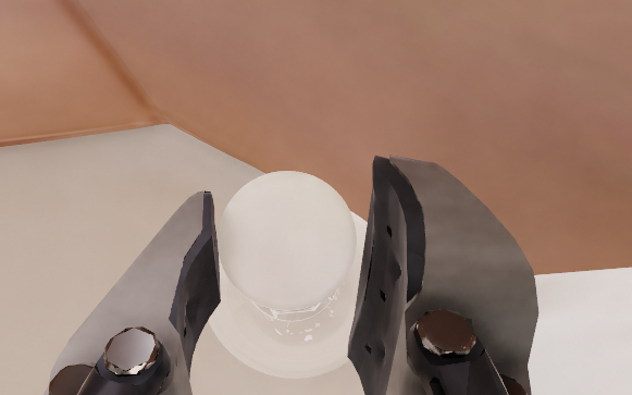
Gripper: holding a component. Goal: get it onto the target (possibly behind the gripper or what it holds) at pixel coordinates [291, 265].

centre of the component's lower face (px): [287, 245]
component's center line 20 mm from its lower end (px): [286, 237]
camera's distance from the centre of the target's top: 15.1 cm
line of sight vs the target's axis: 4 deg
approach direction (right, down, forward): [0.01, 0.26, 0.97]
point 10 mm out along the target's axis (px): [290, 262]
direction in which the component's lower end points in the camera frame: [0.01, 0.24, 0.97]
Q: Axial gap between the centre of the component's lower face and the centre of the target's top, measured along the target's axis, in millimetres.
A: Unclear from nearly end-on: about 0 to 15 mm. A look from the side would settle it.
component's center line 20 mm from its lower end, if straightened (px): [286, 235]
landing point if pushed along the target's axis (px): [288, 248]
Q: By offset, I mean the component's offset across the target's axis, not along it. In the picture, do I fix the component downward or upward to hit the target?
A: Fix it downward in the picture.
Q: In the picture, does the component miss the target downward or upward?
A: It misses upward in the picture.
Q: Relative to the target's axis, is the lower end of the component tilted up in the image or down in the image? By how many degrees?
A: up, 1 deg
